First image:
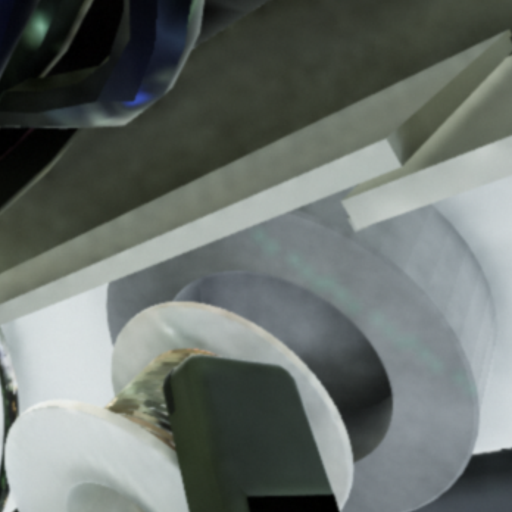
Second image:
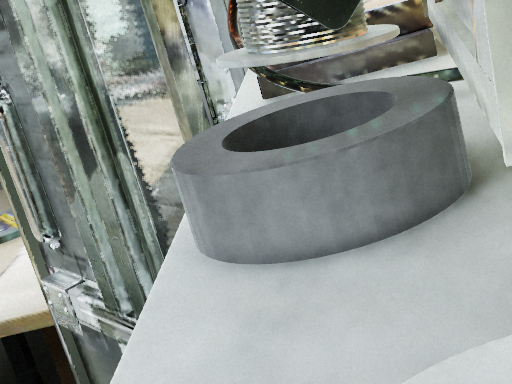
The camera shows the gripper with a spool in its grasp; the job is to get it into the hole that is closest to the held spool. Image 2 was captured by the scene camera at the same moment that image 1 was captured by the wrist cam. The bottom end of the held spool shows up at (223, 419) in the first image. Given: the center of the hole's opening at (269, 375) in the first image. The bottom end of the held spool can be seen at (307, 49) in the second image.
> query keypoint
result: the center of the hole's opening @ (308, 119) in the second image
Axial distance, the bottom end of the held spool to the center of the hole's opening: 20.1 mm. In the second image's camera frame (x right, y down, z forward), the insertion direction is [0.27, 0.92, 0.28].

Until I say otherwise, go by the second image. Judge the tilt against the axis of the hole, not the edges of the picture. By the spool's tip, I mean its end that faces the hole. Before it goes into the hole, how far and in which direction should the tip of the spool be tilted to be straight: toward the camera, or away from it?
2° away from the camera

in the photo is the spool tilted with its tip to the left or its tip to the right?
left

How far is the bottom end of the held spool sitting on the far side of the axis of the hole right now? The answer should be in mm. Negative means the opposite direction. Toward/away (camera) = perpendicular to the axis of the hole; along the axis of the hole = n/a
-2.8

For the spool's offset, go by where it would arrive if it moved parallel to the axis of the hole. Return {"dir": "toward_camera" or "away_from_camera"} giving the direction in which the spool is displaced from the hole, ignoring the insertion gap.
{"dir": "toward_camera"}
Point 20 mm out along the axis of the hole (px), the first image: (229, 442)
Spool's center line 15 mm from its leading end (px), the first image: (179, 474)
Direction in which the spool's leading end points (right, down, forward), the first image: [0.54, -0.40, 0.74]
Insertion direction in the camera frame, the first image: [0.47, -0.46, 0.76]
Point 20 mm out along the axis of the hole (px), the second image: (290, 52)
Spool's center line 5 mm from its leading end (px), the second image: (304, 31)
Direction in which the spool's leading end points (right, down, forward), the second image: [0.18, 0.95, 0.25]
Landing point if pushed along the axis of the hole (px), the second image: (325, 117)
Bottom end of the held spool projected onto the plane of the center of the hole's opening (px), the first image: (265, 353)
